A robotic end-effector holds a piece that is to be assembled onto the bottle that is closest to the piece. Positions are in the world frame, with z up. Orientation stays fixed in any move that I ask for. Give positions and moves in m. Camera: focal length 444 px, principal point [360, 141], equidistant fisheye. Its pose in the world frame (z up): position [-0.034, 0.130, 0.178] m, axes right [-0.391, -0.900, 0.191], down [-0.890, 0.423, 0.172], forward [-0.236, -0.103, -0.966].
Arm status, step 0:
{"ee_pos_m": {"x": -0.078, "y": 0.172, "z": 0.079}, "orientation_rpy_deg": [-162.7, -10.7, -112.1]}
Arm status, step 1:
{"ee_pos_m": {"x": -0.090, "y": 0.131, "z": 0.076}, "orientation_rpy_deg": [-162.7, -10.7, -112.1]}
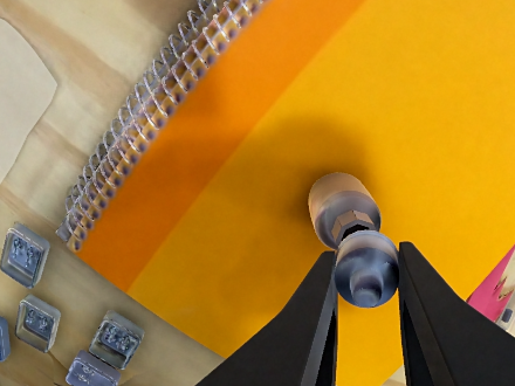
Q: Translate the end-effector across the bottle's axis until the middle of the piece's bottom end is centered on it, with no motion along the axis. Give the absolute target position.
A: {"x": -0.089, "y": 0.131, "z": 0.076}
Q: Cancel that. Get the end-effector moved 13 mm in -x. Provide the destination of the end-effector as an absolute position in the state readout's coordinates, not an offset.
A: {"x": -0.103, "y": 0.131, "z": 0.076}
